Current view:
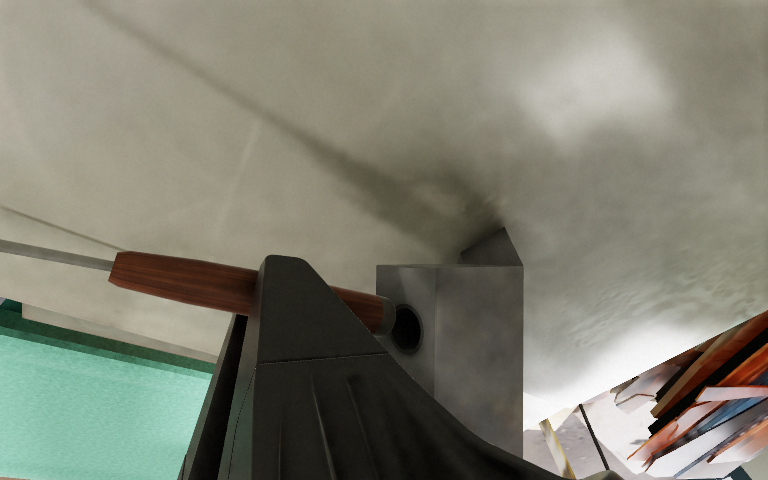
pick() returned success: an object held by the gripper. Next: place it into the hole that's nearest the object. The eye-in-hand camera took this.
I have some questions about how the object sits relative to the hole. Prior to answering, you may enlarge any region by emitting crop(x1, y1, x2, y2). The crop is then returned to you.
crop(340, 250, 470, 380)
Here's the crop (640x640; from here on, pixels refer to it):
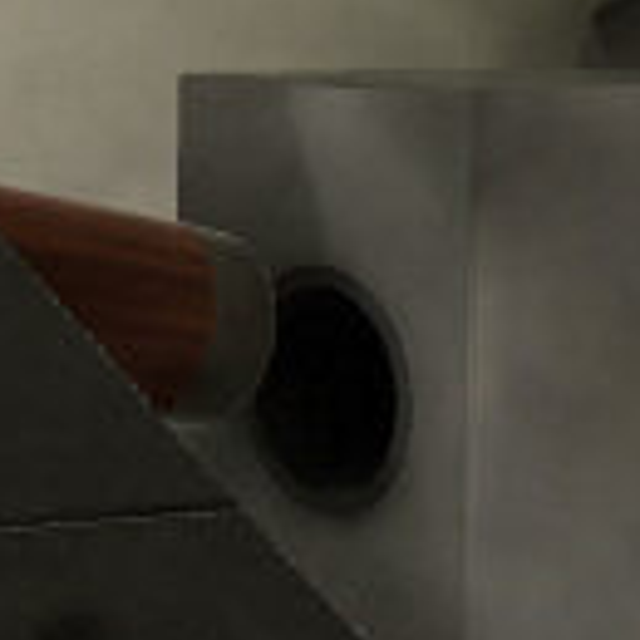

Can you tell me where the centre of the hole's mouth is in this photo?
[321, 389]

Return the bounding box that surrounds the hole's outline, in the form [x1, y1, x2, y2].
[252, 284, 396, 496]

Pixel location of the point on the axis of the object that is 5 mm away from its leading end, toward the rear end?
[164, 322]

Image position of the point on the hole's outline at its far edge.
[254, 398]

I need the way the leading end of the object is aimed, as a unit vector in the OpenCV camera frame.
[0.78, 0.26, 0.56]

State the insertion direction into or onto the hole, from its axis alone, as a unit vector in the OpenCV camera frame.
[0.76, 0.04, 0.65]

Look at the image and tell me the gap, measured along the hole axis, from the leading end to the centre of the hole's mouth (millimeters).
4.2 mm

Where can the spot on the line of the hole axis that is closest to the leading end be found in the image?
[271, 397]

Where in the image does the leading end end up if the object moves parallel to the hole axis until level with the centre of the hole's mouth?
[279, 327]

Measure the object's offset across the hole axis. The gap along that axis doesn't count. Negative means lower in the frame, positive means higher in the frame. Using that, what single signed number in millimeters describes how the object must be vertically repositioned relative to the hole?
-4.1 mm

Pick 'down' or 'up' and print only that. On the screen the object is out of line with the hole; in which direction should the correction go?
down

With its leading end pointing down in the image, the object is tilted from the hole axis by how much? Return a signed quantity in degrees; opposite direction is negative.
14

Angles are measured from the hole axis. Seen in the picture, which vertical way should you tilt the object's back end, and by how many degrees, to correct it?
Down, 14°

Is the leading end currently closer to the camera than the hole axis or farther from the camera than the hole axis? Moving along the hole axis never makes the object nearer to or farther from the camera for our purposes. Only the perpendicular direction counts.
farther

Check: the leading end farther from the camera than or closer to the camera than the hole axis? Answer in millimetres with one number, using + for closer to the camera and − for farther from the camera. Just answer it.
-3.0
